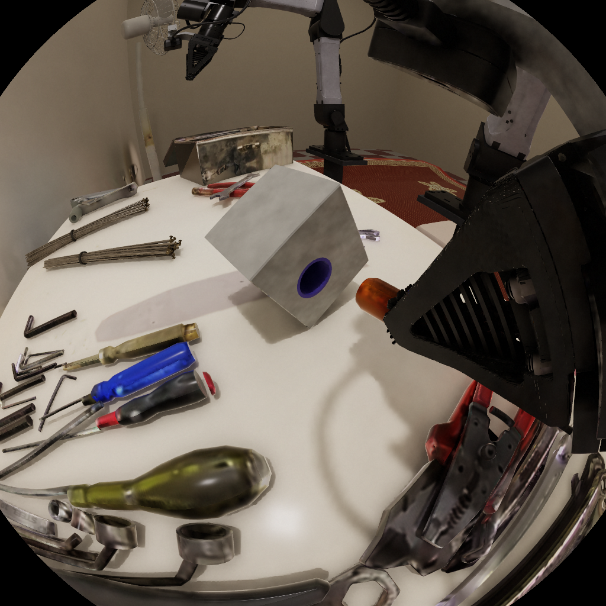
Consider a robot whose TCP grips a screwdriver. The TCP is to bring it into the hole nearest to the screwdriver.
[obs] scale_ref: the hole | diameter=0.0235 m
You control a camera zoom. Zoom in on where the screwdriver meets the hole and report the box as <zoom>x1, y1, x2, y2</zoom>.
<zoom>270, 210, 400, 340</zoom>
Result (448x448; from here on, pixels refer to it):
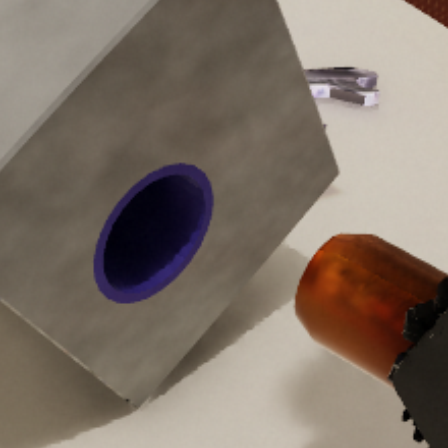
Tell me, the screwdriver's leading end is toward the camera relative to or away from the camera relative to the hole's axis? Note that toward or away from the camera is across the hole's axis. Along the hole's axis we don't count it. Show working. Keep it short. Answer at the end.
Leading end at (325, 278), hole at (156, 235)
Gap along the axis ≈ 32.7 mm
Pushed straight in, it lands at (170, 175)
Its miss has a component of 22.8 px toward the camera
Scale that way ≈ 3.5 px/mm
Offset = 22.8 / 3.5 = 6.5 mm
So: Toward
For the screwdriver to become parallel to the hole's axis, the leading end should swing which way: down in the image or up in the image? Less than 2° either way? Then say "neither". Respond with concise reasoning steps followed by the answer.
Leading end at (325, 278)
10 mm back along its center line: (382, 310)
If it were straight, that would be at (379, 315)
The difference has a component of 6.3 px up in the image
At about 7.23 px/mm, that's 6.3 / 7.23 = 0.9 mm
Its rear end leans asin(0.9 / 10) = 5° that way, so its leading end points down in the image
So: Up
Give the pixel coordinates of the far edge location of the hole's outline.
(187, 255)
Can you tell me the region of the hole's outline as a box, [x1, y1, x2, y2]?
[103, 174, 205, 293]
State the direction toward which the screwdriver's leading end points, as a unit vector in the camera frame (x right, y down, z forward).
[-0.68, -0.46, 0.57]
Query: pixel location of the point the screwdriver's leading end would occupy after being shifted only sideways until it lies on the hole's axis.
(301, 341)
